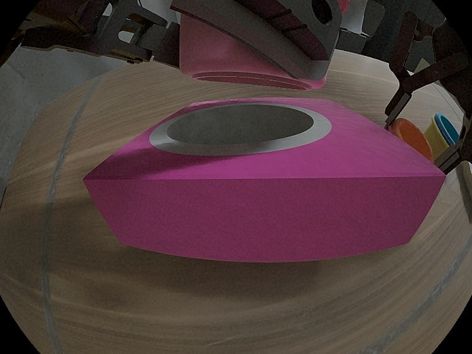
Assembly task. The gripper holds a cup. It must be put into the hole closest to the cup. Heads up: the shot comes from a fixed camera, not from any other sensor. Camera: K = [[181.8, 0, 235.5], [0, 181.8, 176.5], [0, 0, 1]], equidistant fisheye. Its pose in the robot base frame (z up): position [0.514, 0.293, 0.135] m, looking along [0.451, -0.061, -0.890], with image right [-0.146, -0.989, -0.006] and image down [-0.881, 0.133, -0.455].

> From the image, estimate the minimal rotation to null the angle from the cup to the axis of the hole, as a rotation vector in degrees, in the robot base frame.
[-8, -4, 5]

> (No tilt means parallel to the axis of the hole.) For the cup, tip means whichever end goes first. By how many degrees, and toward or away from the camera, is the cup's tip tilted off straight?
5 degrees, toward the camera.

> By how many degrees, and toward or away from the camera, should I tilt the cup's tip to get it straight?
5 degrees, away from the camera.

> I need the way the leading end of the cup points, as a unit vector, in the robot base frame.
[-0.57, 0.16, -0.81]

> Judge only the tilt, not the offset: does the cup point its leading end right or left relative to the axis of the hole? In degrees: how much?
Left, 9°

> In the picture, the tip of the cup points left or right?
left
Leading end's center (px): (251, 82)
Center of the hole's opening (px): (239, 117)
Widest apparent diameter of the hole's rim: 148 px
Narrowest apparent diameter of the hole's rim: 38 px
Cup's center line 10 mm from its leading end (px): (253, 59)
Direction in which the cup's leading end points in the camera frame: [-0.07, 0.89, 0.45]
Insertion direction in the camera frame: [0.08, 0.84, 0.53]
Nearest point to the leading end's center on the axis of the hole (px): (236, 83)
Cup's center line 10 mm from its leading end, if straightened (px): (250, 58)
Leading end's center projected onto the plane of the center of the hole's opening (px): (253, 116)
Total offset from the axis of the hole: 6.3 mm
